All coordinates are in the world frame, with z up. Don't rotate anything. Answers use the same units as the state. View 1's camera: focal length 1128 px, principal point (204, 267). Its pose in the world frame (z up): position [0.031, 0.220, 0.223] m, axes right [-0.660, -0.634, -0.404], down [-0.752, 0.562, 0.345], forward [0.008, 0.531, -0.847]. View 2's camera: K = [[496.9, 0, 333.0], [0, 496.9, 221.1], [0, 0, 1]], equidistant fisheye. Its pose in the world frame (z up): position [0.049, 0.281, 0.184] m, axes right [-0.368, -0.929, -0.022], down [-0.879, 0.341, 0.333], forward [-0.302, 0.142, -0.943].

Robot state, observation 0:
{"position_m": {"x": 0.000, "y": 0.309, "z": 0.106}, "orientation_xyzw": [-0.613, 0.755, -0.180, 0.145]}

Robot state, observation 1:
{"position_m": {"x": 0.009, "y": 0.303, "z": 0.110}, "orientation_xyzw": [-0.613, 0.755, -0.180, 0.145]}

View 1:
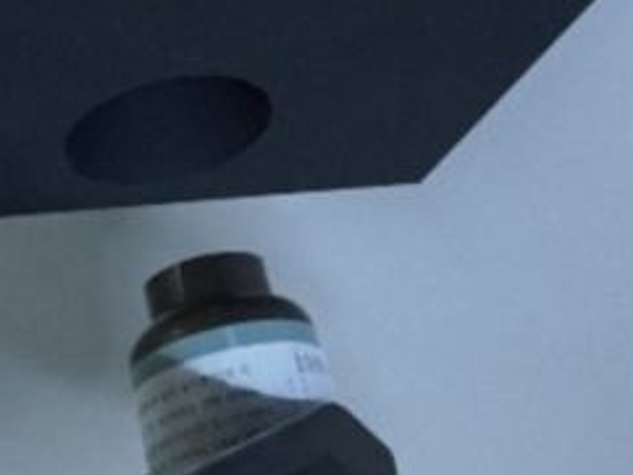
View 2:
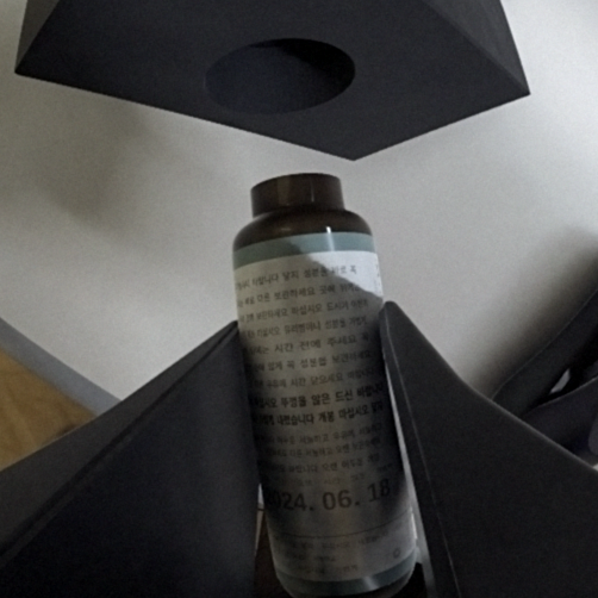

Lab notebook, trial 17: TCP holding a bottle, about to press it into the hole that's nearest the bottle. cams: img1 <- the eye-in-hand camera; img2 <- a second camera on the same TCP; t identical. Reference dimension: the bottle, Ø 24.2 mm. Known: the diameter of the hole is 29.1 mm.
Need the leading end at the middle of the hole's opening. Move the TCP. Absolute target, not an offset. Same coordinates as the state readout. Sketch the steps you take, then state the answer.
Now at {"x": 0.009, "y": 0.303, "z": 0.110}
Move by {"x": 0.018, "y": -0.003, "z": -0.013}
x: 0.009 + 0.018 = 0.027
y: 0.303 - 0.003 = 0.300
z: 0.110 - 0.013 = 0.097
Answer: {"x": 0.027, "y": 0.300, "z": 0.097}
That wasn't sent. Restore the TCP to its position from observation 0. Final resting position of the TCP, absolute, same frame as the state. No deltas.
{"x": 0.000, "y": 0.309, "z": 0.106}
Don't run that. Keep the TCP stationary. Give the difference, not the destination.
{"x": 0.000, "y": 0.000, "z": 0.000}
